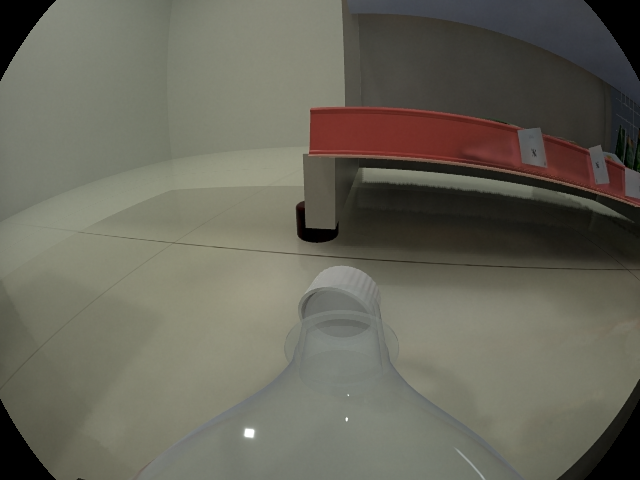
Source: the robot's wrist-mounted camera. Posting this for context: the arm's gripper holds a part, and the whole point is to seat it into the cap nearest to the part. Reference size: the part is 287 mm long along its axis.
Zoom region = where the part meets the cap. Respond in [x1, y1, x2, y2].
[120, 140, 460, 480]
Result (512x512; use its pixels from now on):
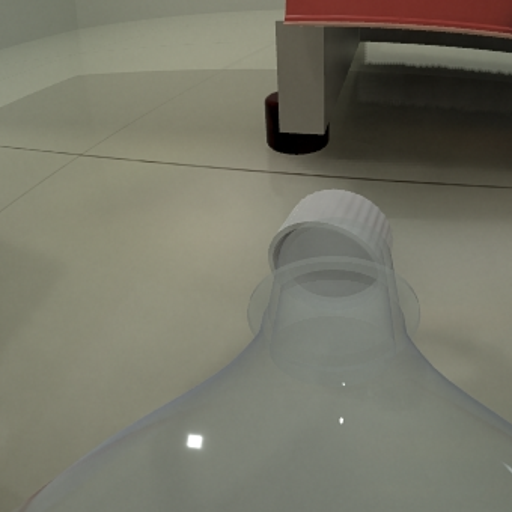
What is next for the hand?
Tilt the part's rear end 14 degrees left and 5 degrees away from the camera, pivoting on its leading end. Shift the part 2 mm left and 9 mm away from the camera. Then guide it straight in.
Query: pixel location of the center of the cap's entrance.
[323, 271]
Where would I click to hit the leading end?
[335, 263]
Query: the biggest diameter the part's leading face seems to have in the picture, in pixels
112
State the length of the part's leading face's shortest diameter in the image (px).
84
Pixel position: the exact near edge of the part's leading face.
[353, 219]
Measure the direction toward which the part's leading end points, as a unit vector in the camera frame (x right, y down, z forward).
[0.09, -0.40, 0.91]
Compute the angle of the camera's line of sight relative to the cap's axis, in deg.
45
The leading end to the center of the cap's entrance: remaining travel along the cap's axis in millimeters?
5 mm
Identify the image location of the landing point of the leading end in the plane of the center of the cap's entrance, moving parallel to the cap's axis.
[340, 250]
